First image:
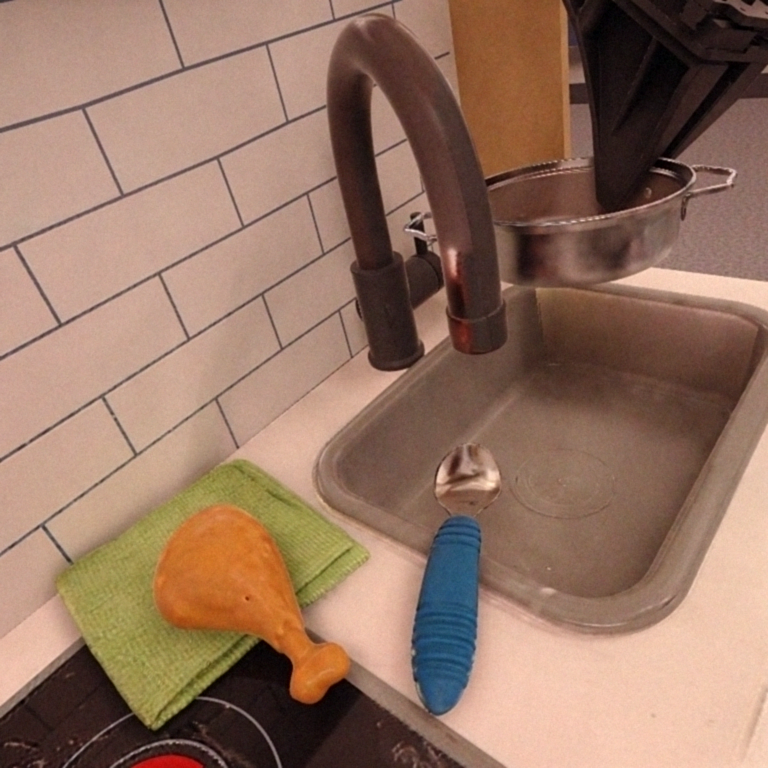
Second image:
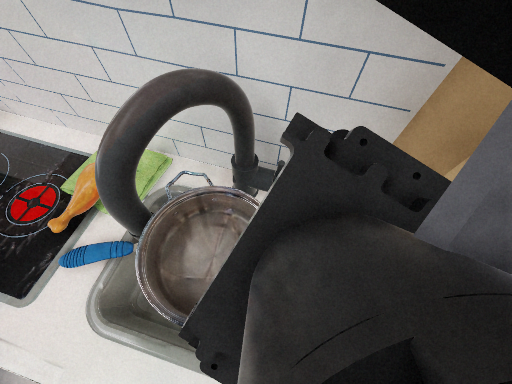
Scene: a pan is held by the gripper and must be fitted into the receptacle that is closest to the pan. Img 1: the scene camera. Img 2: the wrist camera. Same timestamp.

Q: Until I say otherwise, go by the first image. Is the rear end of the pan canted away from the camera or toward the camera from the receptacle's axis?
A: away

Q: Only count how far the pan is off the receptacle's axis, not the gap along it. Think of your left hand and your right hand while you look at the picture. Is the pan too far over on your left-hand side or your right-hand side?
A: It's too far over on the right-hand side.

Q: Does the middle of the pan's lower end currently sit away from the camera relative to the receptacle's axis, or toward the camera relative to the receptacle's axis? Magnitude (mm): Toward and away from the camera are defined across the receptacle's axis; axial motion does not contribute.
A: 6.8 mm away

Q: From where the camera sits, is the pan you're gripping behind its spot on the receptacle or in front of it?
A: Behind
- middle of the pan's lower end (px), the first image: [569, 253]
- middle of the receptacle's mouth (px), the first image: [558, 391]
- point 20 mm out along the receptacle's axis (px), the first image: [557, 360]
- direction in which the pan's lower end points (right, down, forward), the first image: [0.18, 0.85, 0.50]
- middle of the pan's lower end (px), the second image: [214, 257]
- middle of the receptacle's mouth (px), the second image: [216, 268]
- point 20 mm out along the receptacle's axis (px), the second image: [214, 264]
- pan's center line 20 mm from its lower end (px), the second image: [213, 250]
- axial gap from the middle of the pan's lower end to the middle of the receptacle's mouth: 75.3 mm
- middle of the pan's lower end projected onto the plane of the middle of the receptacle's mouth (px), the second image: [223, 274]
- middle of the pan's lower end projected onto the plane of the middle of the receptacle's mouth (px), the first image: [573, 383]

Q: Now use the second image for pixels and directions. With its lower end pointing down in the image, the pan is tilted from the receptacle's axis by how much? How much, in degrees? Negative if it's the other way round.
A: +1

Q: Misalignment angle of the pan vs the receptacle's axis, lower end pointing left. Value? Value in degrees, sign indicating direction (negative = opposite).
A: +4
